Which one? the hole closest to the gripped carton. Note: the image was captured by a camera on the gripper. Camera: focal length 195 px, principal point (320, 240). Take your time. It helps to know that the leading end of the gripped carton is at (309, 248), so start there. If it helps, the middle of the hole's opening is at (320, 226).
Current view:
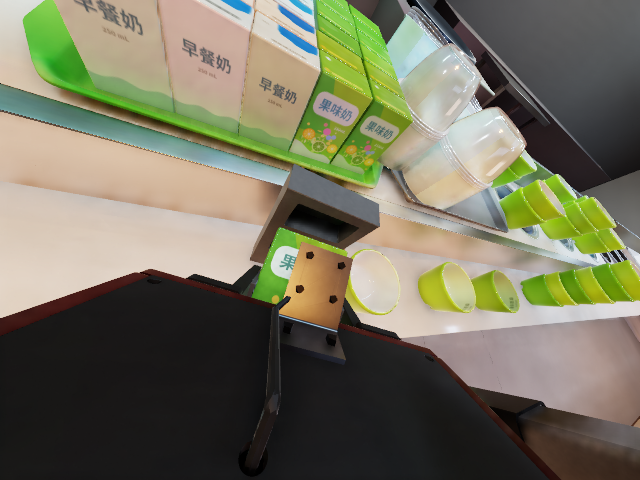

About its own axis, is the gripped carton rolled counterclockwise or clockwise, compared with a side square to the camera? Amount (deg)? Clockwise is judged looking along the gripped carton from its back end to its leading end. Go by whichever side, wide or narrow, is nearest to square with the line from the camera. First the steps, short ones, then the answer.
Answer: Across its leading end, its midline runs from (276, 236) to (339, 258)
Square to the camera, that would run from (276, 238) to (341, 257)
So it's rolled about 7° clockwise
Answer: 7° clockwise
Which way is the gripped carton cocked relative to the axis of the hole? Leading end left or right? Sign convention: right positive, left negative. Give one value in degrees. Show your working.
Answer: Leading end at (309, 248)
10 mm back along its center line: (306, 257)
If it were straight, that would be at (307, 257)
The difference has a component of 1.2 px left
At about 1.07 px/mm, that's 1.2 / 1.07 = 1.1 mm
Its back end leans asin(1.1 / 10) = 6° that way, so its leading end points right
Answer: +6
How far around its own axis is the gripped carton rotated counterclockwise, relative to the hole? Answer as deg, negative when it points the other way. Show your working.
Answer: Across its leading end, its midline runs from (276, 236) to (339, 258)
Matched to the hole, that would run from (277, 234) to (337, 260)
So it's rolled about 10° counterclockwise
Answer: +10
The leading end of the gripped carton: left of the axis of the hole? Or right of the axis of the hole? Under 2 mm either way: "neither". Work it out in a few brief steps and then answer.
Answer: Leading end at (309, 248), hole at (320, 226)
Gap along the axis ≈ 25.5 mm
Pushed straight in, it lands at (312, 225)
Its miss has a component of 8.1 px left
Scale that way ≈ 0.98 px/mm
Offset = 8.1 / 0.98 = 8.3 mm
Answer: Left
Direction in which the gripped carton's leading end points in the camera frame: [0.23, -0.84, 0.49]
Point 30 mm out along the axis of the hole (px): (317, 252)
